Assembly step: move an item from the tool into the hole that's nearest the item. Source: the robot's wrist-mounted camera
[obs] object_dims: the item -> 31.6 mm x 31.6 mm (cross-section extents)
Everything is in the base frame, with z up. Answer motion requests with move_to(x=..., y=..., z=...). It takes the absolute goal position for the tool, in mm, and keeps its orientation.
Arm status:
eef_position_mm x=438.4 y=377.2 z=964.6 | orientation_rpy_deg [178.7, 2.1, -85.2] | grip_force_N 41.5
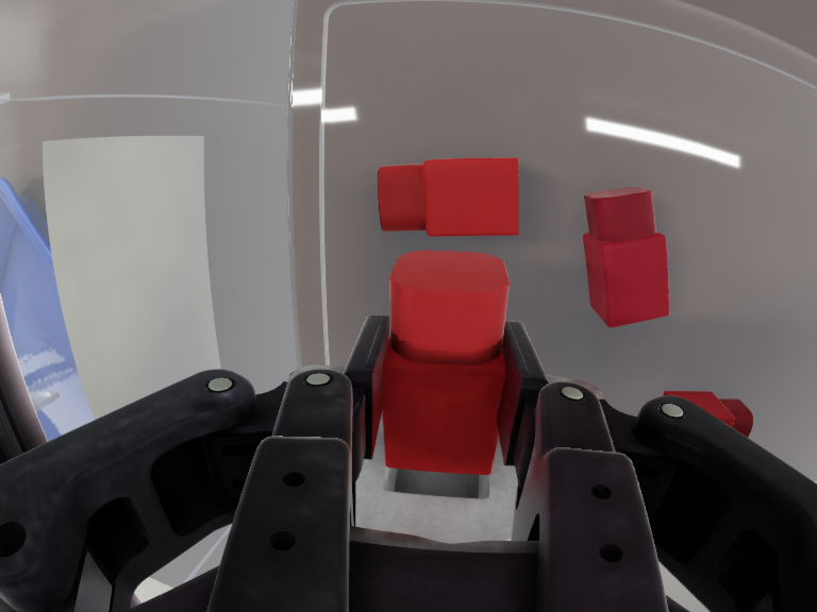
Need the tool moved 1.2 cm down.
move_to(x=438.4, y=377.2, z=952.6)
